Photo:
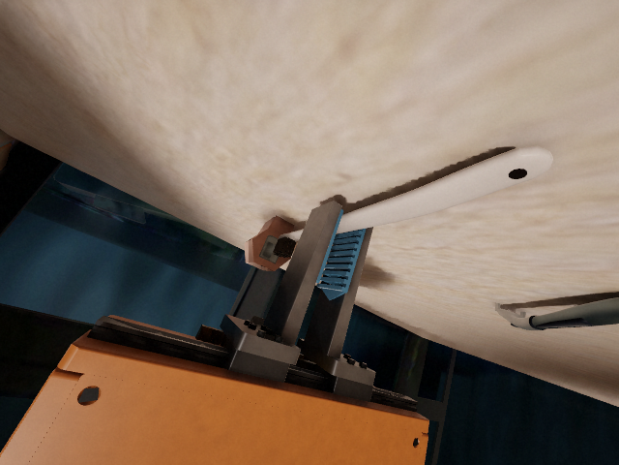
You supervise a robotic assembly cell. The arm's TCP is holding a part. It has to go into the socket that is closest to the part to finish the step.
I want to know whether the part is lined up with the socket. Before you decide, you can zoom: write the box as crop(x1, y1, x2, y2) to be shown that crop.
crop(230, 210, 330, 310)
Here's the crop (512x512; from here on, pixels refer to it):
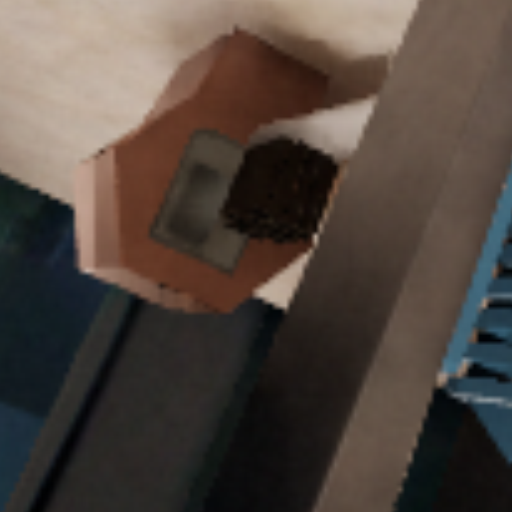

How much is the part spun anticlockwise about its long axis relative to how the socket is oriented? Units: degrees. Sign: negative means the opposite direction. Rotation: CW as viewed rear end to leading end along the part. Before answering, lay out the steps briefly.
Across its leading end, its midline runs from [238, 234] to [272, 147]
Matched to the socket, that would run from [237, 234] to [273, 148]
So it's rolled about 2° anticlockwise
=> 2

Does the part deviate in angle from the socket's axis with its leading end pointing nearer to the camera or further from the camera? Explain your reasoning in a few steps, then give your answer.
If it were straight, the part would be seen about 17° from end-on
It's seen about 24° from end-on
Its rear end leans 24 - 17 = 7° further from the camera, so its leading end points nearer to the camera
=> nearer
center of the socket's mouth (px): [216, 199]
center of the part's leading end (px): [255, 190]
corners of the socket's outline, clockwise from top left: [199, 129], [278, 169], [233, 269], [150, 231]
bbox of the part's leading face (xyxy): [222, 142, 287, 240]
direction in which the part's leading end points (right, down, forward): [-0.51, 0.16, 0.84]

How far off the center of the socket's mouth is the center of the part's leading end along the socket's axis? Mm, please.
Hard to tell from this far: about 9 to 32 mm. A closer look would settle it.
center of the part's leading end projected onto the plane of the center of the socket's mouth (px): [224, 197]
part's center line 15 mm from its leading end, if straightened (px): [283, 184]
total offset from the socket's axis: 1.5 mm
